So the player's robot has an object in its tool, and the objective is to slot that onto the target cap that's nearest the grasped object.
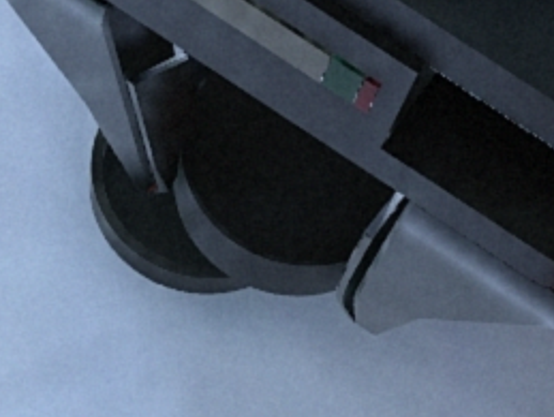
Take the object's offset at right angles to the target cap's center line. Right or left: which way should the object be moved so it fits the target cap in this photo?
left
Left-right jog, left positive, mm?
11.3 mm
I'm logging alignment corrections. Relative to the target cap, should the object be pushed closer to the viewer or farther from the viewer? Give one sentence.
It should be pushed farther from the viewer.
